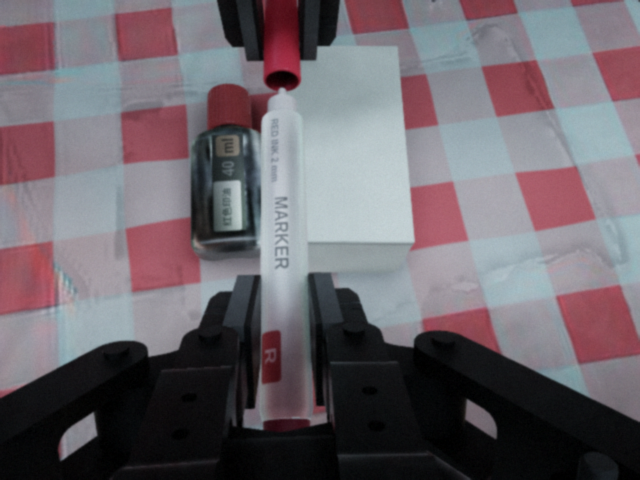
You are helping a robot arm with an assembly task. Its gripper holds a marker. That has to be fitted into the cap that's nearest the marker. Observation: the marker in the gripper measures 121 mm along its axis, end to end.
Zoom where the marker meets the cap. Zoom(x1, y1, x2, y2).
zoom(210, 40, 380, 210)
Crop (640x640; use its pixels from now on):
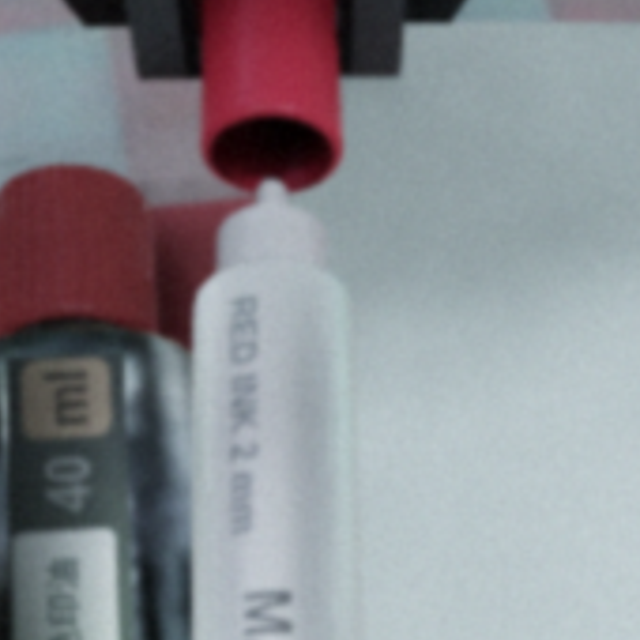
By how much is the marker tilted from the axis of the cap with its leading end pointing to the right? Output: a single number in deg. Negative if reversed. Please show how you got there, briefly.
Leading end at [271, 182]
30 mm back along its center line: [275, 447]
If it were straight, that would be at [275, 461]
The difference has a component of 0.2 px to the right
At about 11.08 px/mm, that's 0.2 / 11.08 = 0.0 mm
Its tail end leans asin(0.0 / 30) = 0° that way
Answer: 0
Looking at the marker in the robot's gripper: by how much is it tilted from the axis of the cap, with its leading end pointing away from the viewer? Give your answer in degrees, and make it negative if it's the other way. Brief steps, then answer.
If it were straight, the marker would be seen about 54° from end-on
It's seen about 50° from end-on
Its tail end leans 54 - 50 = 4° toward the viewer, so its leading end points away from the viewer
Answer: 4
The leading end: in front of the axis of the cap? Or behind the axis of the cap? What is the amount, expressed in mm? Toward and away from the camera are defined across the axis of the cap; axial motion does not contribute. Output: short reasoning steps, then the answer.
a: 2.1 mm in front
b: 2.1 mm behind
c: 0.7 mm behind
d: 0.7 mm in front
Leading end at [271, 182], cap at [272, 155]
Gap along the axis ≈ 4.6 mm
Pushed straight in, it lands at [271, 142]
Its miss has a component of 13.4 px toward the viewer
Scale that way ≈ 6.38 px/mm
Offset = 13.4 / 6.38 = 2.1 mm
Answer: a
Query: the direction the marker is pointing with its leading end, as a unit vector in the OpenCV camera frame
[-0.04, -0.91, 0.41]
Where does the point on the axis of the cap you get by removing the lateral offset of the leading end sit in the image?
[272, 195]
